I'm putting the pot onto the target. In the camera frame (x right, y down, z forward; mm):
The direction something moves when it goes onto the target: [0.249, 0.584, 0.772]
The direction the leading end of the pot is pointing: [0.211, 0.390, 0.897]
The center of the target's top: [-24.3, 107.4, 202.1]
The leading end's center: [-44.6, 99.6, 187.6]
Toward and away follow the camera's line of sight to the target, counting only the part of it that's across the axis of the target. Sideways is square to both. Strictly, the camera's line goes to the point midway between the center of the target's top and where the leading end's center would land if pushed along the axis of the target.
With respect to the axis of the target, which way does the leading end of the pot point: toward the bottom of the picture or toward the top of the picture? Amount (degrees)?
up, 12°

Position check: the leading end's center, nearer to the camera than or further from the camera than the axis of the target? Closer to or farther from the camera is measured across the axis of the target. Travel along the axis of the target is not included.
further

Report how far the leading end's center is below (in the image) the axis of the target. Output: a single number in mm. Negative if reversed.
8.2

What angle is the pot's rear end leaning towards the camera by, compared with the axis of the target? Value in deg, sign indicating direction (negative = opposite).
7
